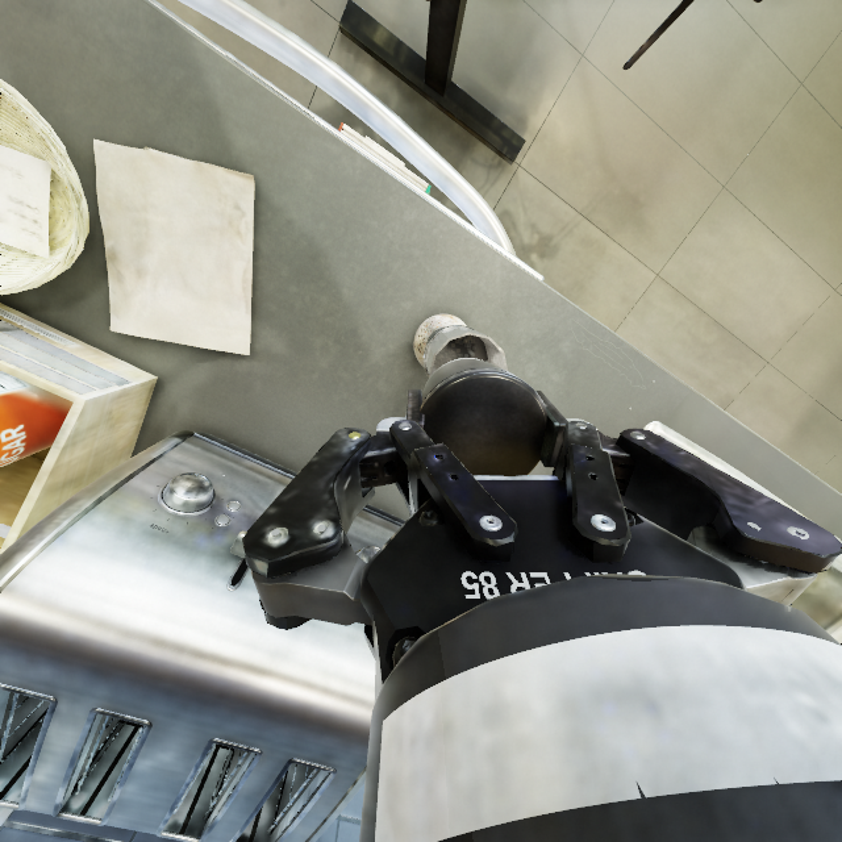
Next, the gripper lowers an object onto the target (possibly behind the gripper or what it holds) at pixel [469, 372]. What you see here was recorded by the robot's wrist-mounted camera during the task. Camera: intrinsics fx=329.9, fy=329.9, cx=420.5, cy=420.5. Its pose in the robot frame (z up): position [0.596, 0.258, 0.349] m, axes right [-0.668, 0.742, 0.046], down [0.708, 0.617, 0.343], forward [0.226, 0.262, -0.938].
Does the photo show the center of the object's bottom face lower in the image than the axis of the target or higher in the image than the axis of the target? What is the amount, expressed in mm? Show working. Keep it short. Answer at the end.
Leading end at (465, 400), target at (469, 372)
Gap along the axis ≈ 21.1 mm
Pushed straight on, it lands at (459, 391)
Its miss has a component of 18.5 px down in the image
Scale that way ≈ 1.55 px/mm
Offset = 18.5 / 1.55 = 11.9 mm
=> Lower, 11.9 mm
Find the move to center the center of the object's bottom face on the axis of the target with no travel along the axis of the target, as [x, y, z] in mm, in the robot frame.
[-12.6, -3.9, 0.0]
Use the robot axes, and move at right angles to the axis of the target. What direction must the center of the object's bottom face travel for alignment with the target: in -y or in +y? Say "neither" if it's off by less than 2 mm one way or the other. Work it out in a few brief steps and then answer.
Move right ≈ 5.5 mm, along [-0.67, 0.74, 0.00]
Move down in the image ≈ -11.9 mm, along [0.74, 0.67, 0.00]
y: 5.5 × 0.74 + -11.9 × 0.67 = -3.9 mm
=> -y
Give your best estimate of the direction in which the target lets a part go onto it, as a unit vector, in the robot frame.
[0.00, 0.00, -1.00]
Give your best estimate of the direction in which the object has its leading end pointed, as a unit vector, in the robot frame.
[-0.05, 0.00, -1.00]
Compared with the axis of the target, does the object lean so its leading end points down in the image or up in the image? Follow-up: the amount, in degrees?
Up, 2°
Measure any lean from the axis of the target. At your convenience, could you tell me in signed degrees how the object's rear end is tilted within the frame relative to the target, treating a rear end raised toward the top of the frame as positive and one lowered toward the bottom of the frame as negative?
-2°
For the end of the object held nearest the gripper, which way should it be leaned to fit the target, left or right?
right
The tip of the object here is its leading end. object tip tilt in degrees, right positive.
2
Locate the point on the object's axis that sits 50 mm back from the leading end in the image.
(480, 437)
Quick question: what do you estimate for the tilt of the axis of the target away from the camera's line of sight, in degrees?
16°
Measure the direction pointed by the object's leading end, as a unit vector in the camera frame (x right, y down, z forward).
[-0.01, -0.38, 0.93]
